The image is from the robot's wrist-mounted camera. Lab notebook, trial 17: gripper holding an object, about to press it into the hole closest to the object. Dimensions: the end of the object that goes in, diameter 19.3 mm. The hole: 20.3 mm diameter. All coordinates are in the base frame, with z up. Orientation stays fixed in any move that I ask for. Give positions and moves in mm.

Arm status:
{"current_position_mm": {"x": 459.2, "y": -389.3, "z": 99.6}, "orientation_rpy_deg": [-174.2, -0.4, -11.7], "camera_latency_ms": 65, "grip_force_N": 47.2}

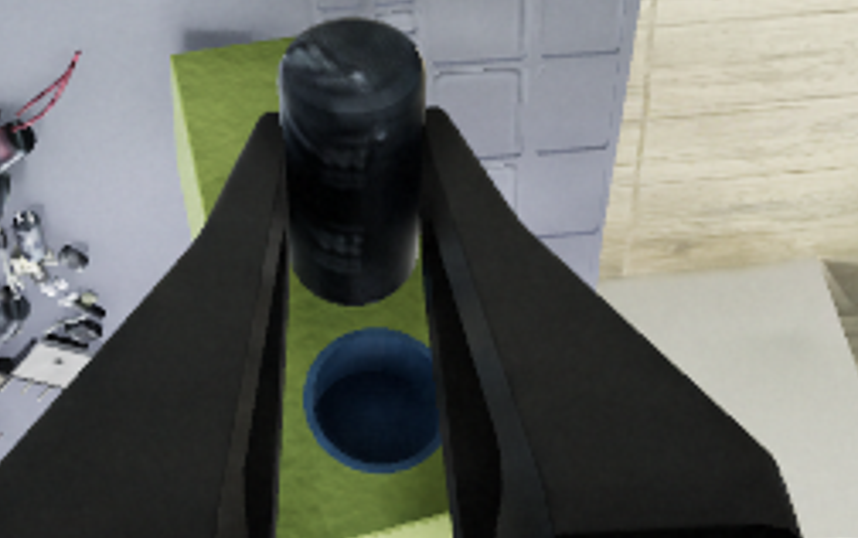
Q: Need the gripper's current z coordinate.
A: 99.6 mm

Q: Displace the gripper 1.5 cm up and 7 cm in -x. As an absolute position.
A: {"x": 389.2, "y": -389.3, "z": 114.6}
